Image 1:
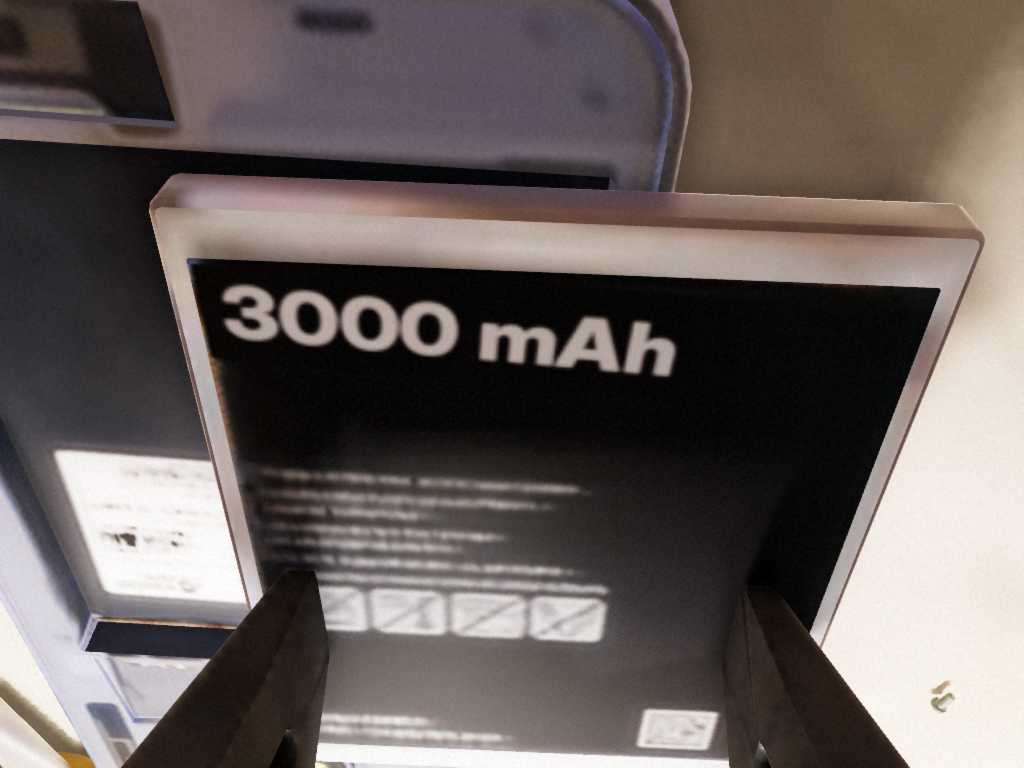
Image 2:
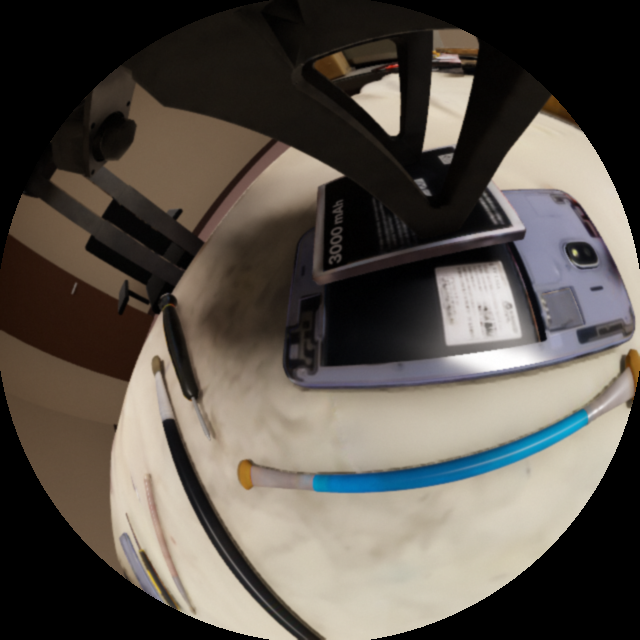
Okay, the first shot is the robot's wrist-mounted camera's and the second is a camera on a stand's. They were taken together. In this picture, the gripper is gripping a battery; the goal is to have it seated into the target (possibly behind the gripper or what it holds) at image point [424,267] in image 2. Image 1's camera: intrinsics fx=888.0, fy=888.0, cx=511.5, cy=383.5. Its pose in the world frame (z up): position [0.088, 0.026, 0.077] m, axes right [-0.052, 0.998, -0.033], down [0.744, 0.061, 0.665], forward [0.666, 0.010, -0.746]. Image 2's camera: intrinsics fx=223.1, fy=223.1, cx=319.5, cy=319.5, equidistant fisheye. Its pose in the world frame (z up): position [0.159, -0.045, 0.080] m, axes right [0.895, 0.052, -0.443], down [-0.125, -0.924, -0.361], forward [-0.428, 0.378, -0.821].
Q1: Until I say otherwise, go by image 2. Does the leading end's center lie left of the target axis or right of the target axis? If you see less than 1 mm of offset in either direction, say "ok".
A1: Left

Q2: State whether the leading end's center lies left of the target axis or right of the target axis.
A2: Left

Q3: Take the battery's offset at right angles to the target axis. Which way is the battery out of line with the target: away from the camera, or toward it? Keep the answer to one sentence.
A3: It is out of line away from the camera.

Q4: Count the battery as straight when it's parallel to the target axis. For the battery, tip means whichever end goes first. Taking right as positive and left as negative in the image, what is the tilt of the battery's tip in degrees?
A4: 4°

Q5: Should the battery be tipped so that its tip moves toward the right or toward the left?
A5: Its tip should move toward the left.

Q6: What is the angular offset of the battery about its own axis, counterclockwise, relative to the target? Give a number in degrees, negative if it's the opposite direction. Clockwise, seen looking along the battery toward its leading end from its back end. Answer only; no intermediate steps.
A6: 2

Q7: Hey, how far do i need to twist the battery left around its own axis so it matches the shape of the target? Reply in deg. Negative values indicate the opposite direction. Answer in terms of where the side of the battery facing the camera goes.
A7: 2
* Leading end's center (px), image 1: [541, 532]
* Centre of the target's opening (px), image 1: [278, 476]
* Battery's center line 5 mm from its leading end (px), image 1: [541, 569]
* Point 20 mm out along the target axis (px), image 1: [230, 632]
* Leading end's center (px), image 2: [403, 202]
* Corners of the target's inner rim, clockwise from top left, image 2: [327, 228], [488, 197], [548, 341], [320, 367]
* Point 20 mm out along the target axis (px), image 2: [419, 229]
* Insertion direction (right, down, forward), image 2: [0.44, 0.36, 0.82]
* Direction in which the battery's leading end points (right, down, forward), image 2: [0.50, 0.35, 0.79]
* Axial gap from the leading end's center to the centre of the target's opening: 7.0 mm
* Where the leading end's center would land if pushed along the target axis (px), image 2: [406, 214]
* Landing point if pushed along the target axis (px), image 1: [541, 483]

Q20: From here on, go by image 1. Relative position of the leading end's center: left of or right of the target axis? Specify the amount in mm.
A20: 29.0 mm right

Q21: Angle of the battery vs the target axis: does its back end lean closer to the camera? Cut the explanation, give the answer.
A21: Yes
